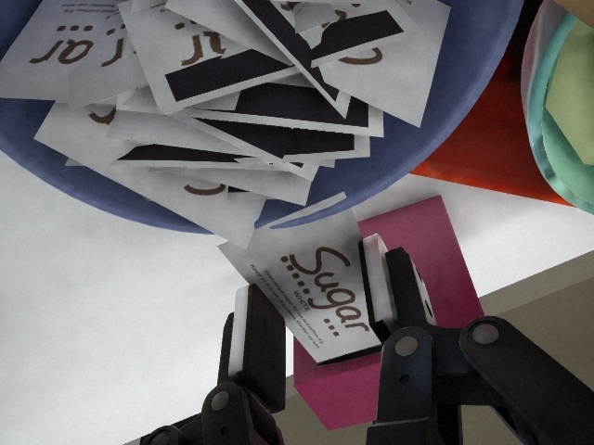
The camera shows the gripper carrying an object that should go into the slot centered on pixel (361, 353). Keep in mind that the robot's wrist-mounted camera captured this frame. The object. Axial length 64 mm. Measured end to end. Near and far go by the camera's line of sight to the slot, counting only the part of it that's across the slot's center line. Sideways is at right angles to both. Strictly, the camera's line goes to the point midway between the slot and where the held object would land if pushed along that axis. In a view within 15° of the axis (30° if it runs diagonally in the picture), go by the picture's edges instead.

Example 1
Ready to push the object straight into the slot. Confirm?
No. Swing the object's rear end 4° nearer to the camera, pivoting on its leading end. Move the object 0.68 cm further from the camera. Then push it straight in.
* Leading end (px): (359, 350)
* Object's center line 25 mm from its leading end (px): (331, 305)
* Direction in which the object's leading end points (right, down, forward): [0.44, 0.73, 0.53]
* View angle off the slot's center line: 39°
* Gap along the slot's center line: 1.08 cm
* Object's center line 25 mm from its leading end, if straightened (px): (334, 307)
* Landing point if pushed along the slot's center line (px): (368, 366)
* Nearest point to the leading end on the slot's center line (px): (351, 337)
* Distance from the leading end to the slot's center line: 0.68 cm
